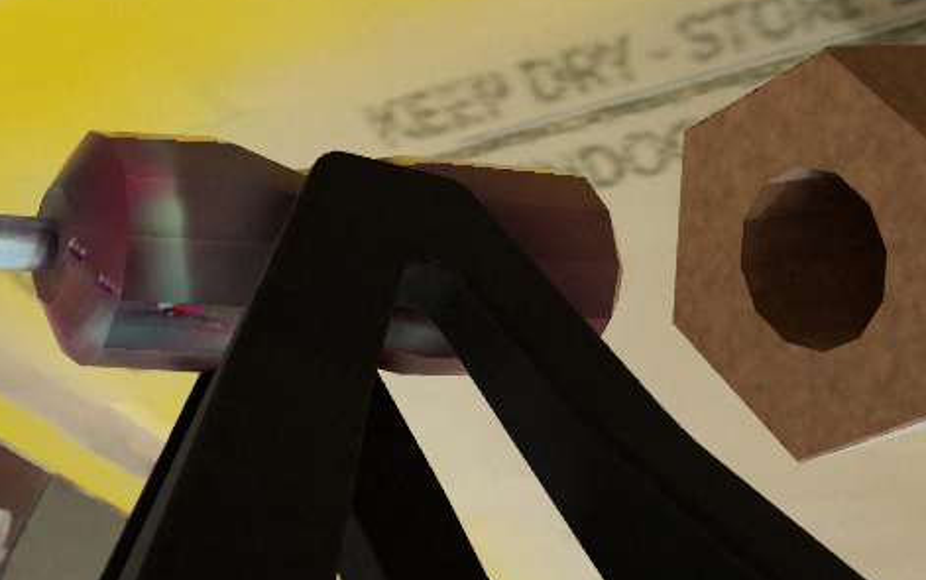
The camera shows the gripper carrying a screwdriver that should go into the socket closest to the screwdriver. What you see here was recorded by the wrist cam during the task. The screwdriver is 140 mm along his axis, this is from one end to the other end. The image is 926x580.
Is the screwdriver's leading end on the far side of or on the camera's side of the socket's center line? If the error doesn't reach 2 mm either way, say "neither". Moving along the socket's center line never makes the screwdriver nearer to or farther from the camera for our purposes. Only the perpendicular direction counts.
neither
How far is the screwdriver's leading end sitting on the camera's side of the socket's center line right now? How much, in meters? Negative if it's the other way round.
-0.0014
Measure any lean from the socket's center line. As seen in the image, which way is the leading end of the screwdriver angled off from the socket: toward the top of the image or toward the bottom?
bottom
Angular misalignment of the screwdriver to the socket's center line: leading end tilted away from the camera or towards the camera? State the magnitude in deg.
towards, 6 degrees
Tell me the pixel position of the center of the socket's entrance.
(810, 259)
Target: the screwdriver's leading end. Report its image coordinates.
(586, 273)
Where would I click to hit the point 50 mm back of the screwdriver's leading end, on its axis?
(119, 248)
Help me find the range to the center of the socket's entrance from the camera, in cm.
19.2 cm
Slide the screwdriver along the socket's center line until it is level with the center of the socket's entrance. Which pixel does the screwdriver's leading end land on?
(798, 243)
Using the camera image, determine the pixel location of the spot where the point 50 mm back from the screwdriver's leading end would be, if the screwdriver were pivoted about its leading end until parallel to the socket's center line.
(148, 336)
